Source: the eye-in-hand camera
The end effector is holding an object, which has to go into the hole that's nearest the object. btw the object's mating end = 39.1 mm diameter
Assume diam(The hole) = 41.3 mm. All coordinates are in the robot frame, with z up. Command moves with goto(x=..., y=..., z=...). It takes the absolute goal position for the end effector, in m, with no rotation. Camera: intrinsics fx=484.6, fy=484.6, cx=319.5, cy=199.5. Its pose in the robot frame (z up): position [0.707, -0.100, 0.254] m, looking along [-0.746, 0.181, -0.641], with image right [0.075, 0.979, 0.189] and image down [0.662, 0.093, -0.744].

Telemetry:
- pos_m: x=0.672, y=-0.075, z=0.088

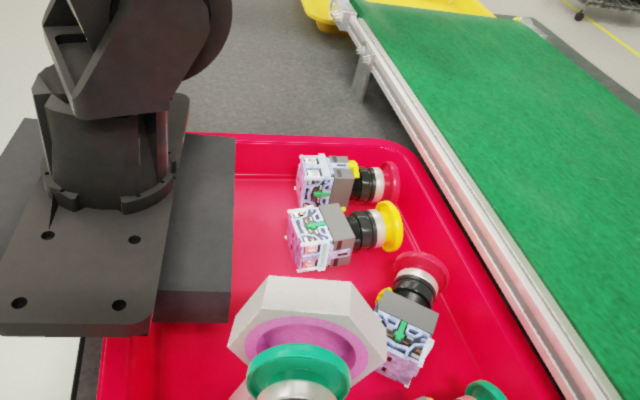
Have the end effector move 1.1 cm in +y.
goto(x=0.672, y=-0.064, z=0.088)
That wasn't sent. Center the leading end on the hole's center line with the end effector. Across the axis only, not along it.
goto(x=0.672, y=-0.072, z=0.080)
